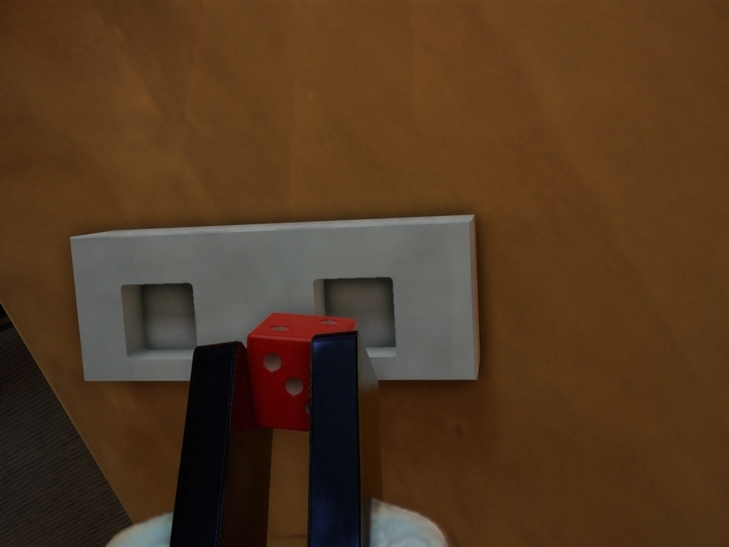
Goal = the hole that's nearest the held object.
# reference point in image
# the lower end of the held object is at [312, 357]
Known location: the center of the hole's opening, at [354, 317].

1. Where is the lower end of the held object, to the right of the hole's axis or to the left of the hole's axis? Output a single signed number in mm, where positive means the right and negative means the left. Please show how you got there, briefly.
Leading end at [312, 357], hole at [354, 317]
Gap along the axis ≈ 29.1 mm
Pushed straight in, it lands at [345, 324]
Its miss has a component of 8.7 px to the left
Scale that way ≈ 4.59 px/mm
Offset = 8.7 / 4.59 = 1.9 mm
Final answer: -1.9

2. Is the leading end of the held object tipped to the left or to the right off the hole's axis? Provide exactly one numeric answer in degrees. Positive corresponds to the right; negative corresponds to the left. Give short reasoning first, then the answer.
Leading end at [312, 357]
10 mm back along its center line: [300, 374]
If it were straight, that would be at [297, 371]
The difference has a component of 2.9 px to the right
At about 5.93 px/mm, that's 2.9 / 5.93 = 0.5 mm
Its tail end leans asin(0.5 / 10) = 3° that way, so its leading end points to the left
Final answer: -3

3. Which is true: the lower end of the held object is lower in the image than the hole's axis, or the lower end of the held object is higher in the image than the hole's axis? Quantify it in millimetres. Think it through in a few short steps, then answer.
Leading end at [312, 357], hole at [354, 317]
Gap along the axis ≈ 29.1 mm
Pushed straight in, it lands at [345, 324]
Its miss has a component of 7.1 px toward the bottom of the picture
Scale that way ≈ 4.6 px/mm
Offset = 7.1 / 4.6 = 1.5 mm
Final answer: lower, 1.5 mm

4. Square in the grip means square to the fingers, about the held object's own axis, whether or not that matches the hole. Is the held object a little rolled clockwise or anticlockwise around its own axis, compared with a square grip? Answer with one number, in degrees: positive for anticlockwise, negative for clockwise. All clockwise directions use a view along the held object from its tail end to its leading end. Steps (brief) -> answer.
Across its leading end, its midline runs from [269, 353] to [355, 360]
Square in the fingers, that would run from [270, 360] to [355, 353]
So it's rolled about 10° clockwise
Final answer: -10

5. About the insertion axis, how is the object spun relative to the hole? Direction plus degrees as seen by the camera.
CW 6°
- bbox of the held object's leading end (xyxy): [268, 311, 357, 402]
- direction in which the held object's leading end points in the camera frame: [0.13, -0.18, 0.98]
